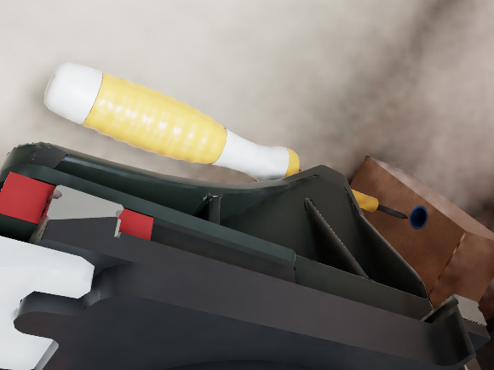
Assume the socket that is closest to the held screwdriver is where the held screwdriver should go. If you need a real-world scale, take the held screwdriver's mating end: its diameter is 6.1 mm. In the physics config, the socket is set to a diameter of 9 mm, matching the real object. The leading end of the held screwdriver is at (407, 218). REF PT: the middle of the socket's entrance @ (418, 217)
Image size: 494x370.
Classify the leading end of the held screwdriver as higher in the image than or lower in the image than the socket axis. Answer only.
Lower

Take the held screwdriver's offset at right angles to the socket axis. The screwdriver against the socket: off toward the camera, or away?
away

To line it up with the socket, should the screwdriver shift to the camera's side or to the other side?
the camera's side

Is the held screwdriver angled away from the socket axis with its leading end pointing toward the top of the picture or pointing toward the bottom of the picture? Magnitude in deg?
Down, 2 deg

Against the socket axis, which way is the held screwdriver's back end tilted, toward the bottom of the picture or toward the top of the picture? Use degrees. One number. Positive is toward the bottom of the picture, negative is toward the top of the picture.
-2

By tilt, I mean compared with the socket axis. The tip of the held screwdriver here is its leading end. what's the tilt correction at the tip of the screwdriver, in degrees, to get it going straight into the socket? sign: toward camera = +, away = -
-3°

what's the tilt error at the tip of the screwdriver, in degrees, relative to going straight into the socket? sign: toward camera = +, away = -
+3°
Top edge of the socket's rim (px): (421, 208)
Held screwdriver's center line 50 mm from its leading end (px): (318, 184)
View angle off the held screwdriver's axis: 47 deg
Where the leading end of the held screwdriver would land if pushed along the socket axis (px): (414, 220)
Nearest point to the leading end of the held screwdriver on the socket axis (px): (411, 215)
